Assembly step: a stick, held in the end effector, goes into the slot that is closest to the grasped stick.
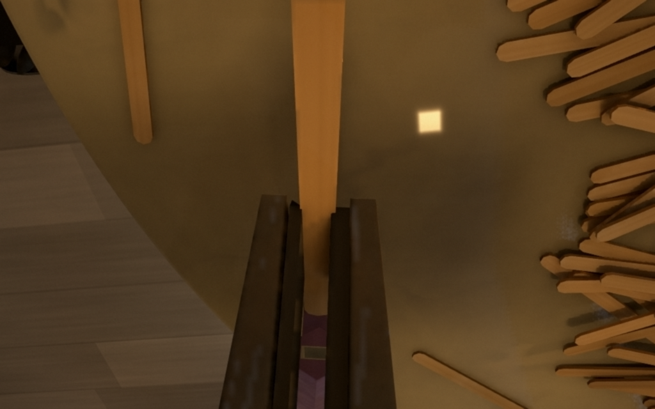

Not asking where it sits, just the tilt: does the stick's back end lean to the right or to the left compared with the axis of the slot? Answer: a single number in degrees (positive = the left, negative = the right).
1
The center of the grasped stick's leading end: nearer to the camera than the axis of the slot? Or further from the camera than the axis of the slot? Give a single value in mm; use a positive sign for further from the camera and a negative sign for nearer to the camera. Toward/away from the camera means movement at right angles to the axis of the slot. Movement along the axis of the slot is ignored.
3
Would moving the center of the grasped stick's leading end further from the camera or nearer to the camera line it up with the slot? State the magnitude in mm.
3 mm nearer
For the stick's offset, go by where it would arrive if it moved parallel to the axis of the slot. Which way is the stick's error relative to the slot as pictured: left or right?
Left
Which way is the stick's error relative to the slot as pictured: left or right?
Left
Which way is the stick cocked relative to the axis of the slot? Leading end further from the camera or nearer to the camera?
nearer
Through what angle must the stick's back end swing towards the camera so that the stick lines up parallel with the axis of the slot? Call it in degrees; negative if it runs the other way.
4
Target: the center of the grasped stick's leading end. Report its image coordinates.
[317, 313]
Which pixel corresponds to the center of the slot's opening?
[318, 353]
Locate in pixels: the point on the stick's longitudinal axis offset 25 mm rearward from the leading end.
[317, 256]
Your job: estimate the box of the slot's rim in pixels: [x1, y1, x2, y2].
[303, 346, 332, 359]
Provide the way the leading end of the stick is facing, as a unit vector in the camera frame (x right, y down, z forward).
[-0.01, 0.56, 0.83]
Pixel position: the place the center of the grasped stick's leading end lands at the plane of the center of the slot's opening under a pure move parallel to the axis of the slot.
[316, 340]
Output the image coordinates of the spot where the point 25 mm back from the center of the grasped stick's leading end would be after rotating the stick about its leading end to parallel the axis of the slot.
[320, 265]
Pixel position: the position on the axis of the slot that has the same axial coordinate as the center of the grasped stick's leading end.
[320, 326]
